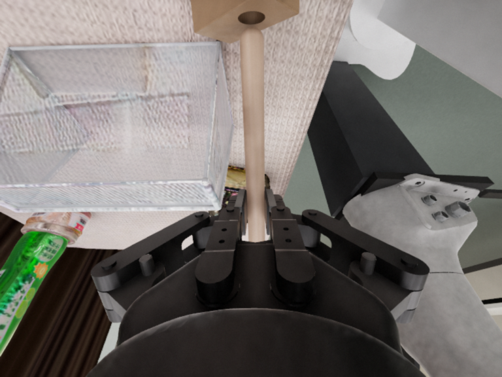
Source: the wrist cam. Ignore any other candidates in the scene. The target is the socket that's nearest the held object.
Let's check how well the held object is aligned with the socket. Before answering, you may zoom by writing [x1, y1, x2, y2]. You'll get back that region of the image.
[190, 0, 330, 140]
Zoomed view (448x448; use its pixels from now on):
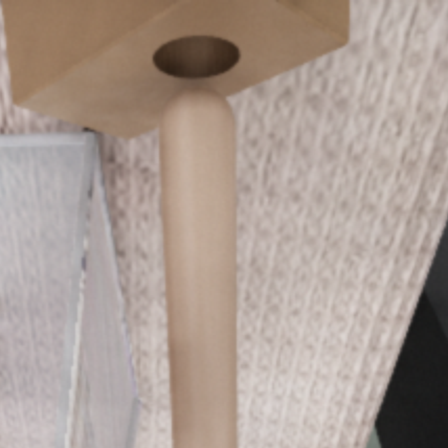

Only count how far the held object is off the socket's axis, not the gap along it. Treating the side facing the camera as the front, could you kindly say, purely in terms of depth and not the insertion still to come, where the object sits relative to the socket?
Behind it
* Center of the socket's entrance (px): (196, 58)
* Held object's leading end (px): (195, 94)
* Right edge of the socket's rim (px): (240, 56)
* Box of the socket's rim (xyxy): [152, 35, 239, 78]
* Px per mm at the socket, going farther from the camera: 2.6
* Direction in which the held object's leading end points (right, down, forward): [-0.03, -0.94, -0.33]
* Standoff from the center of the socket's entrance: 5 mm
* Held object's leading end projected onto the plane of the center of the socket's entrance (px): (194, 64)
